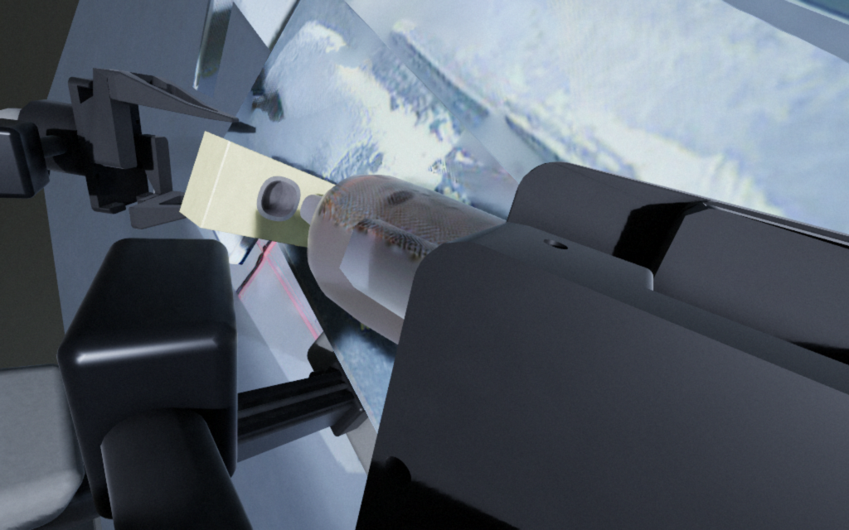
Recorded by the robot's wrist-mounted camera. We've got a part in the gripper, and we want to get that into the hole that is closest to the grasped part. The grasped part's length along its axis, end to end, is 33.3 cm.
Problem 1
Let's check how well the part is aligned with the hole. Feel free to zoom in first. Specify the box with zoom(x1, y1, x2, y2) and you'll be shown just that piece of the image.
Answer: zoom(210, 100, 410, 300)
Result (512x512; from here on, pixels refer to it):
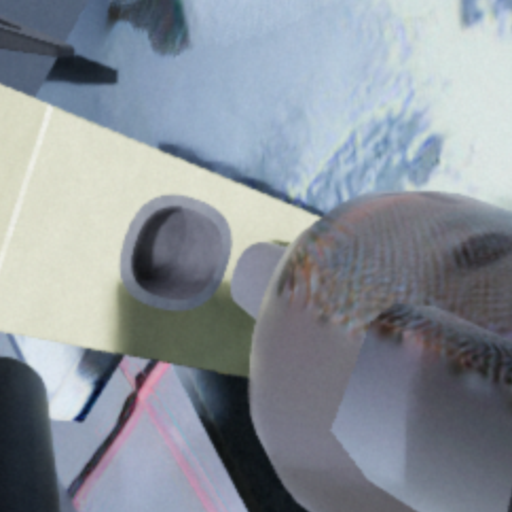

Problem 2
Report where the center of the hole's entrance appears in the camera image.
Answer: x=178, y=254

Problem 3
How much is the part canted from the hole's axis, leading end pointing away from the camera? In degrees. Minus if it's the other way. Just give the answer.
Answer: -1

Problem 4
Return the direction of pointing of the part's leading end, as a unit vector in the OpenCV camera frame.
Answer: [-0.77, -0.39, 0.51]

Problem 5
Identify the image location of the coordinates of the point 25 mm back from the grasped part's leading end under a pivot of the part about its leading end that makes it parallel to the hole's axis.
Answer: x=333, y=312

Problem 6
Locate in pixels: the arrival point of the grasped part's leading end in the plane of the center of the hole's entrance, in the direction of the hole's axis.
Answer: x=222, y=257

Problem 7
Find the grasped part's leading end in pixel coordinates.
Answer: x=263, y=277

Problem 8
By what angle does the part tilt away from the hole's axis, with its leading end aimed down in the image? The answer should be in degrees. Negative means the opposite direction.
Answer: -1

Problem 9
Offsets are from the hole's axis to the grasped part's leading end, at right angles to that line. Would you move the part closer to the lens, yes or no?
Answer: Yes

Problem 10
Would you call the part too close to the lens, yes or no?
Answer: No

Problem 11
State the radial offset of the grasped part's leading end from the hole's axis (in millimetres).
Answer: 11
